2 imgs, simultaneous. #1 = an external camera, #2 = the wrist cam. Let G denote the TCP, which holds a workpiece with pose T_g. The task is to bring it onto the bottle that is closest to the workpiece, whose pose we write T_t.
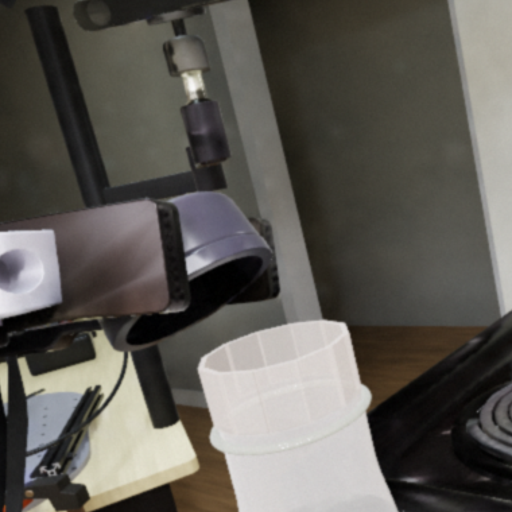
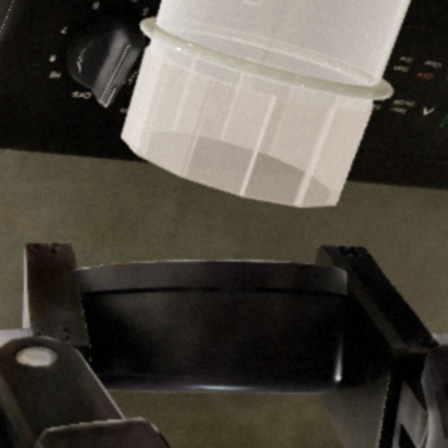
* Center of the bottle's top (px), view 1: (274, 344)
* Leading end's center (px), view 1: (197, 301)
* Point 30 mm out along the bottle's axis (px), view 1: (242, 218)
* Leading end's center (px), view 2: (203, 272)
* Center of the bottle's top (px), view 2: (230, 164)
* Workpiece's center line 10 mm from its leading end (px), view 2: (203, 339)
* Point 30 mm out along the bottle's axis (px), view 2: (175, 331)
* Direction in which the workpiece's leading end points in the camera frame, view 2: [0.01, -1.00, 0.04]
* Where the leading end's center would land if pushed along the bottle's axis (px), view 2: (231, 188)
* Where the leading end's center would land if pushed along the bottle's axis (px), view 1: (213, 356)

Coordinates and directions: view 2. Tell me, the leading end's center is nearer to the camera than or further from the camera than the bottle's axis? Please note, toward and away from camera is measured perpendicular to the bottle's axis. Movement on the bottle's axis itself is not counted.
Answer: Nearer

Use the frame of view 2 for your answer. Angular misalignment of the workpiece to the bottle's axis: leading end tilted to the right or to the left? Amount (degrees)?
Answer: 18 degrees left

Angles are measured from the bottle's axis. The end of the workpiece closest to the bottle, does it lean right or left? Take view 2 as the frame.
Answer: It leans left.

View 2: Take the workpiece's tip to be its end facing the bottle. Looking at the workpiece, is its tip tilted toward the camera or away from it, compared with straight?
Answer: away

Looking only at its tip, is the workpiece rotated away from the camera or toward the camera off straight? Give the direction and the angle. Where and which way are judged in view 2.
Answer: Away from the camera, 24°

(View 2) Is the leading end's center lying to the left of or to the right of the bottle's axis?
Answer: Right

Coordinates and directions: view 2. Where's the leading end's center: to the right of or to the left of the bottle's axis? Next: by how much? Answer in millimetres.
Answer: 1.3 mm right
